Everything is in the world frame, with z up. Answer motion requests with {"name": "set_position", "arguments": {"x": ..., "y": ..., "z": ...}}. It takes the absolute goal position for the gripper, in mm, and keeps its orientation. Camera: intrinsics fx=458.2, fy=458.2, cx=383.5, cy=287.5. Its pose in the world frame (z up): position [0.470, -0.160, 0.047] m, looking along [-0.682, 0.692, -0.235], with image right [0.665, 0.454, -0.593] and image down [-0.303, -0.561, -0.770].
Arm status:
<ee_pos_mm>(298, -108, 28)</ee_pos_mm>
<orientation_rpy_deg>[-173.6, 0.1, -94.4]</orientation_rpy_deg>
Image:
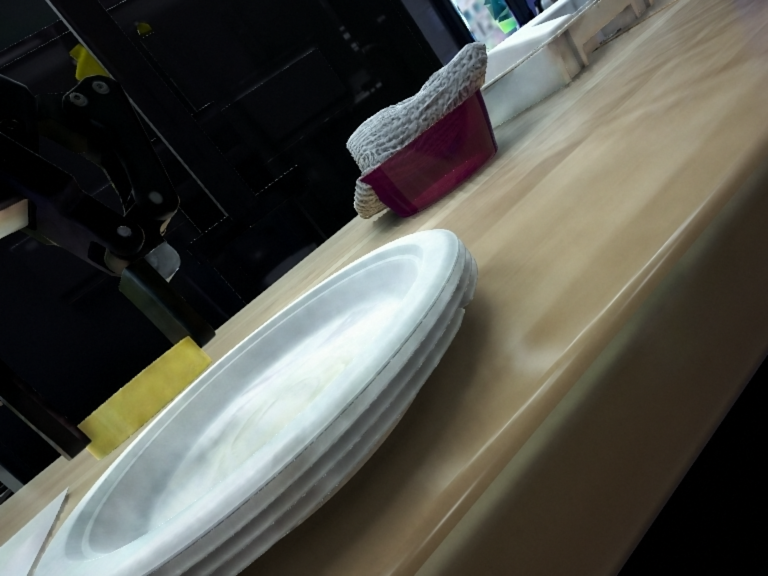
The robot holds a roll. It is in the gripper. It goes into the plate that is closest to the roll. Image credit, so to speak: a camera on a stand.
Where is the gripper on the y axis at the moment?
-108
